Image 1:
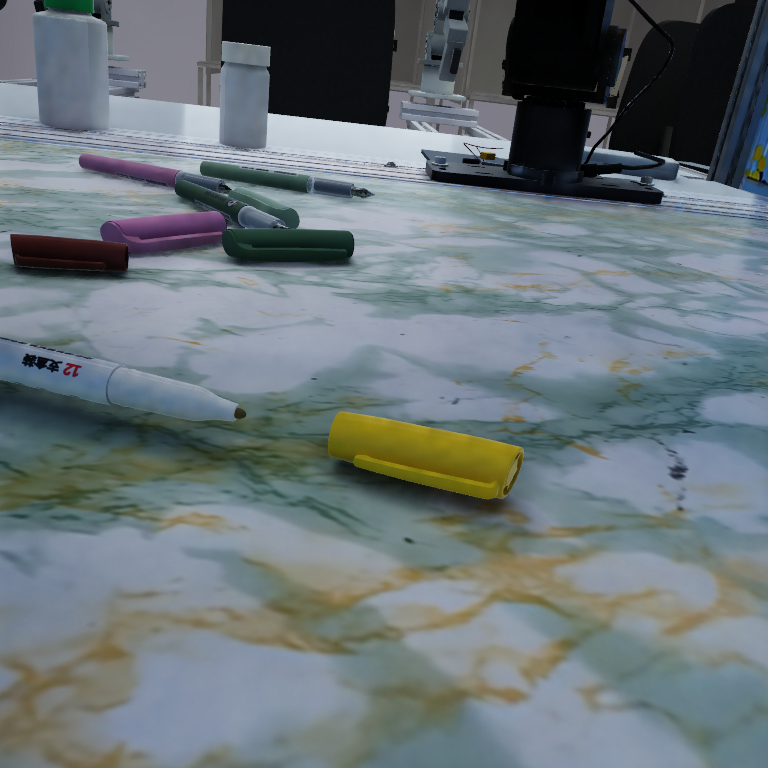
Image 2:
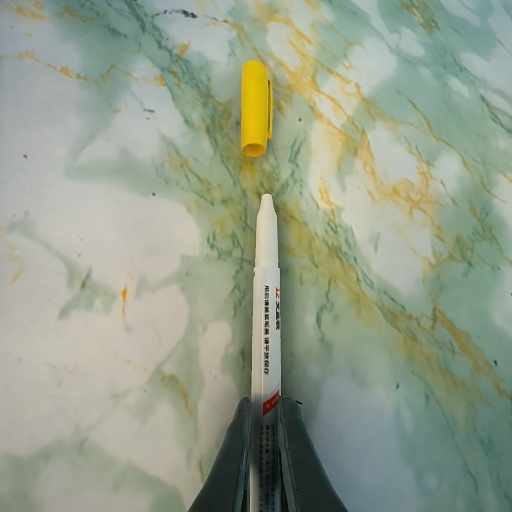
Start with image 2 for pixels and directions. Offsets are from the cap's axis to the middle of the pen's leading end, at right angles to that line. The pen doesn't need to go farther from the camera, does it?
Yes, it does.

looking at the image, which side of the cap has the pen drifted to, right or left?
right
